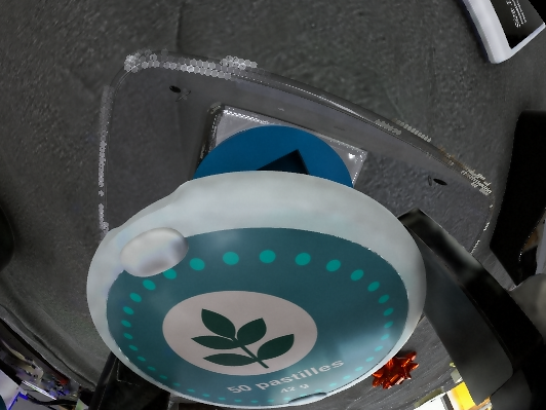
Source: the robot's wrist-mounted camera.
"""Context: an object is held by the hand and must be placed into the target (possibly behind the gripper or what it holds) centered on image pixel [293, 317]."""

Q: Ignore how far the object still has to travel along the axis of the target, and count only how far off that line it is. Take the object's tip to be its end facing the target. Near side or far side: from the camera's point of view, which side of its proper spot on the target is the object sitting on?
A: Near side
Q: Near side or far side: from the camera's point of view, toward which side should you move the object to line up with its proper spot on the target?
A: Far side
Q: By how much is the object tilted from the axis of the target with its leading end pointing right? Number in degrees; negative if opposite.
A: 0.2
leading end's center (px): [258, 341]
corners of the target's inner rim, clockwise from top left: [120, 60], [496, 202], [348, 385], [126, 359]
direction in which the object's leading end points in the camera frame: [-0.01, -0.43, 0.90]
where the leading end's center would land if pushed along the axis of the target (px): [257, 315]
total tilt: 0.5°
